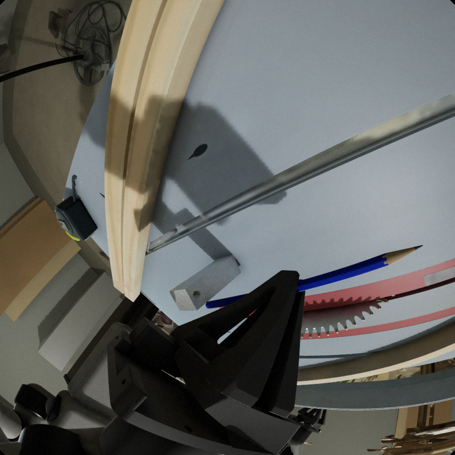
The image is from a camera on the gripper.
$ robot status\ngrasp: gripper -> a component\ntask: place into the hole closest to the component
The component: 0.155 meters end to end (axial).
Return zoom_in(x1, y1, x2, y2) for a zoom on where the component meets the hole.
zoom_in(160, 250, 260, 350)
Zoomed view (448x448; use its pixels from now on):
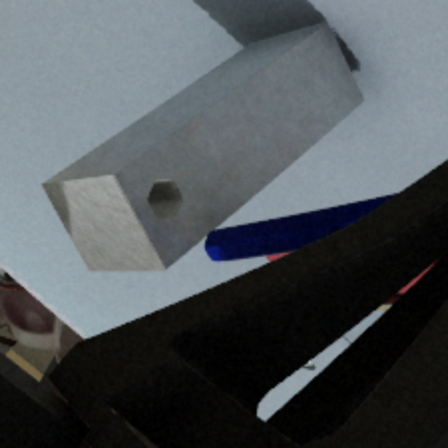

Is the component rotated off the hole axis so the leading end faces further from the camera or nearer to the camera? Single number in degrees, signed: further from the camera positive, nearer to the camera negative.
1.1

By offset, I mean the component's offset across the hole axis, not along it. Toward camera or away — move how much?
4.3 mm toward the camera.

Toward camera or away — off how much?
4.3 mm away from the camera.

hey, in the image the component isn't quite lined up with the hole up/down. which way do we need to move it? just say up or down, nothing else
up

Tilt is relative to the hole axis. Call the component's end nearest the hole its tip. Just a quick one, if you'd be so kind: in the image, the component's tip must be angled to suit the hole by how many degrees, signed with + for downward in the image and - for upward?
-3.8°

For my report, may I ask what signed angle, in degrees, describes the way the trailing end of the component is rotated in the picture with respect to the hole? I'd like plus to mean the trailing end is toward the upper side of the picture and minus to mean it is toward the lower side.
+3.8°

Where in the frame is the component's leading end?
(213, 246)

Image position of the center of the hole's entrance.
(165, 199)

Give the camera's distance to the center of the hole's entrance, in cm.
18.6 cm

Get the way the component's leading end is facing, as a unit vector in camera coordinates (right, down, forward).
[-0.68, 0.36, 0.64]

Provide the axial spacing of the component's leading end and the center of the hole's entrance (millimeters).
7.4

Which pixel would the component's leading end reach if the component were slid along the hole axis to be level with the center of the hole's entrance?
(188, 248)

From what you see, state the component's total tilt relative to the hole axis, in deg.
4.0
